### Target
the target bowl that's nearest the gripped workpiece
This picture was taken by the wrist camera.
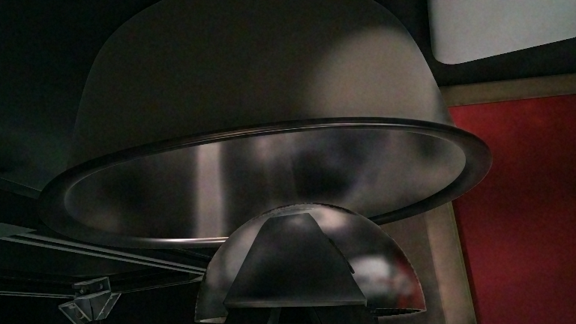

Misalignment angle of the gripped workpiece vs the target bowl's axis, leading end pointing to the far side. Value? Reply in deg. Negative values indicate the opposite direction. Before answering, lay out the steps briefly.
If it were straight, the gripped workpiece would be seen about 77° from end-on
It's seen about 77° from end-on
Its rear end leans 77 - 77 = 0°
Final answer: 0

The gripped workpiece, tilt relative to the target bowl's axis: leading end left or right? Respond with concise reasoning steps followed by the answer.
Leading end at (304, 209)
10 mm back along its center line: (306, 244)
If it were straight, that would be at (308, 243)
The difference has a component of 2.7 px left
At about 3.57 px/mm, that's 2.7 / 3.57 = 0.8 mm
Its rear end leans asin(0.8 / 10) = 5° that way, so its leading end points right
Final answer: right

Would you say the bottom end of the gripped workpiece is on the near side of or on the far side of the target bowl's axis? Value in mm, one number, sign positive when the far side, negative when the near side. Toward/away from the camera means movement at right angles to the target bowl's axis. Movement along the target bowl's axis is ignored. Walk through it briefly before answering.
Leading end at (304, 209), target bowl at (271, 204)
Gap along the axis ≈ 3.8 mm
Pushed straight in, it lands at (302, 196)
Its miss has a component of 4.4 px to the near side
Scale that way ≈ 0.82 px/mm
Offset = 4.4 / 0.82 = 5.4 mm
Final answer: -5.4

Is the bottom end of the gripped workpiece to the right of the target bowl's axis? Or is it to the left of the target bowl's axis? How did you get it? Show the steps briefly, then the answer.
Leading end at (304, 209), target bowl at (271, 204)
Gap along the axis ≈ 3.8 mm
Pushed straight in, it lands at (302, 196)
Its miss has a component of 31.7 px right
Scale that way ≈ 3.42 px/mm
Offset = 31.7 / 3.42 = 9.3 mm
Final answer: right
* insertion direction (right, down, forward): [-0.12, -0.94, 0.31]
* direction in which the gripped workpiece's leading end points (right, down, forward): [-0.04, -0.95, 0.32]
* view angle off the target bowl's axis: 76°
